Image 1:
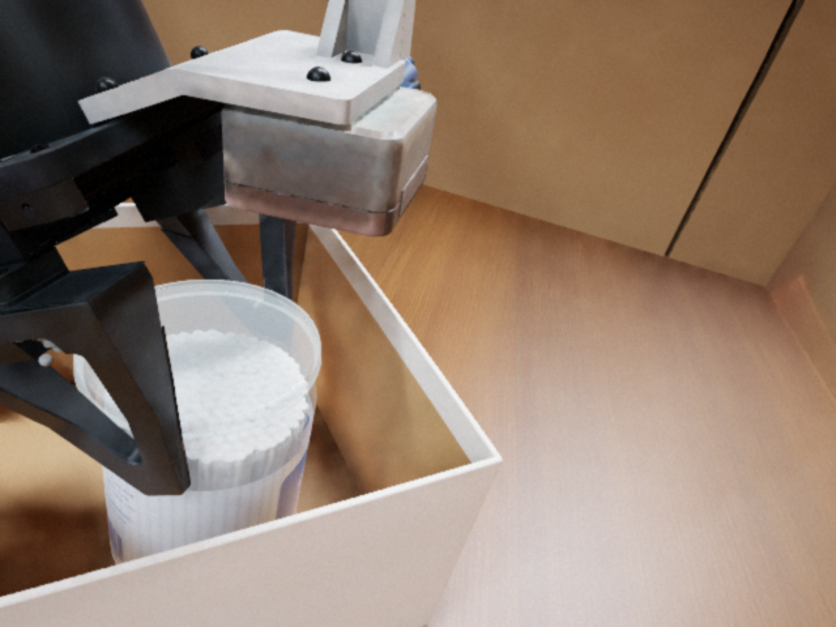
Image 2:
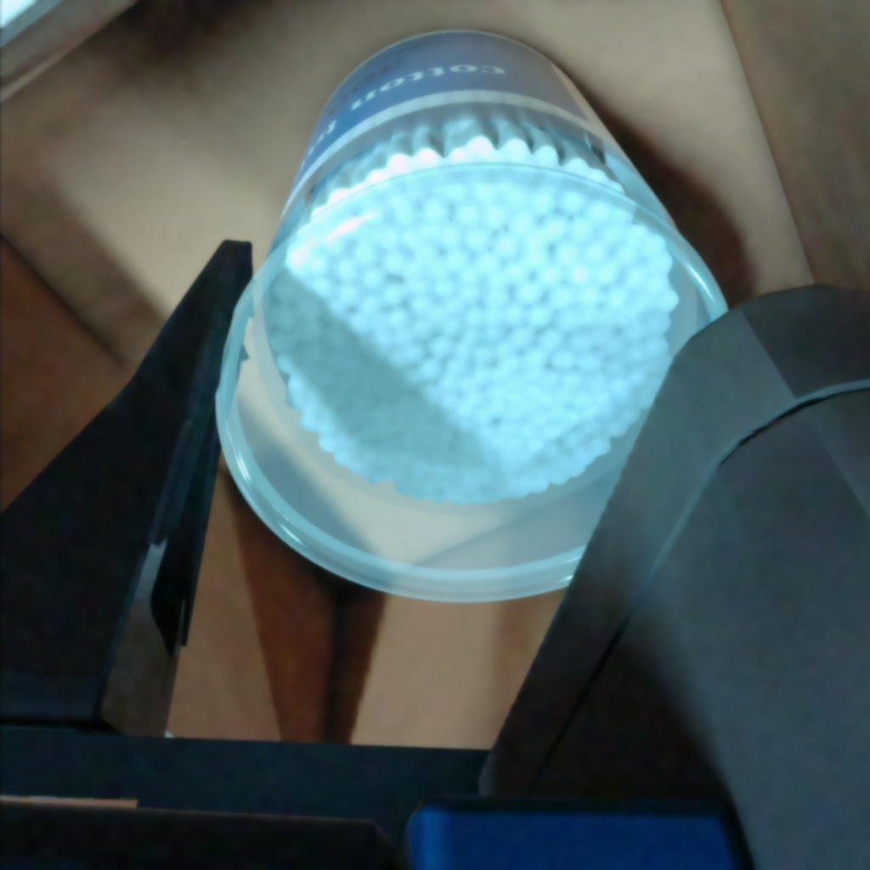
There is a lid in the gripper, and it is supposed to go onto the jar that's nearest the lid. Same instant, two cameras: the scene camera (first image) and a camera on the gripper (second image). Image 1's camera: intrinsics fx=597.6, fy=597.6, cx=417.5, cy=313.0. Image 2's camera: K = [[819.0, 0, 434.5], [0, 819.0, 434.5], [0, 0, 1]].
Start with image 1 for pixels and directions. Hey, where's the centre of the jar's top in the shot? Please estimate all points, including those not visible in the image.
(212, 387)
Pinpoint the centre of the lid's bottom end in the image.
(205, 354)
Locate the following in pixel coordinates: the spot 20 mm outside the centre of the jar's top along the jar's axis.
(215, 345)
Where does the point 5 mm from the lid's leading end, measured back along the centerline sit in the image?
(204, 343)
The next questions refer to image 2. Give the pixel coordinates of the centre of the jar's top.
(474, 347)
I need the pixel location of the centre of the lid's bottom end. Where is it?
(476, 411)
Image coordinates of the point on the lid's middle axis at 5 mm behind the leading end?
(479, 430)
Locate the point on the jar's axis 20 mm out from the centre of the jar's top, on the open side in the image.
(483, 412)
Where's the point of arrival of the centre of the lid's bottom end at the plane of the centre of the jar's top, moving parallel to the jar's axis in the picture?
(471, 364)
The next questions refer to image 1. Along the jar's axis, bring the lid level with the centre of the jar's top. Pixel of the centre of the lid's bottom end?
(204, 385)
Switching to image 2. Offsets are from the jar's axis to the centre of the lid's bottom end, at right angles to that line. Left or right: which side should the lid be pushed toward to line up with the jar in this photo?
right
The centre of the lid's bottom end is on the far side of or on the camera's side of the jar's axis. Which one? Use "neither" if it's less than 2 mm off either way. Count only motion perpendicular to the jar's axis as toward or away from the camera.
Far side
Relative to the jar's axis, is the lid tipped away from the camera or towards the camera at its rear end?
Away
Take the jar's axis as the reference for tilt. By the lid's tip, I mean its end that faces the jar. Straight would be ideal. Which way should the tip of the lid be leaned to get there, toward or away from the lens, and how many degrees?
Away from the lens, 4°
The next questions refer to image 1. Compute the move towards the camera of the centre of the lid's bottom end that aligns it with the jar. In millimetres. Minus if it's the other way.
1.4
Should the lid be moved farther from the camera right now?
No
